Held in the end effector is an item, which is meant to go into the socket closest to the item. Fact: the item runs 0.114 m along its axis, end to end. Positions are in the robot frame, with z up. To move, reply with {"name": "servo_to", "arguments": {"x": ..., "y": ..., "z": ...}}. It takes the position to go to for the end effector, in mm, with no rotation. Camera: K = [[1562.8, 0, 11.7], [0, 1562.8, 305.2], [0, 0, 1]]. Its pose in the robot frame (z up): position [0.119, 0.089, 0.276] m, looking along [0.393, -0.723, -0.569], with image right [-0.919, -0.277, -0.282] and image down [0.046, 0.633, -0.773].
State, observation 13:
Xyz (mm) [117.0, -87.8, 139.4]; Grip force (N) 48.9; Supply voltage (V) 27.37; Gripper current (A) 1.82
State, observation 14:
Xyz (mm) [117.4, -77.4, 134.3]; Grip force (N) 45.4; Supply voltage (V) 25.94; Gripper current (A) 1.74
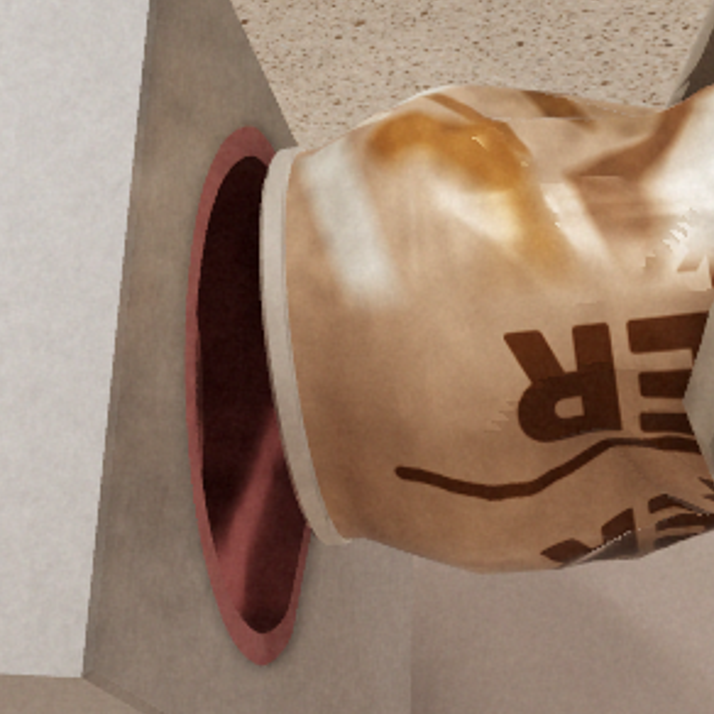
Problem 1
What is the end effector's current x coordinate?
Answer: 117.4

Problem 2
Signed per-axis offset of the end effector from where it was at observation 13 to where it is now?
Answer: [0.4, 10.4, -5.1]
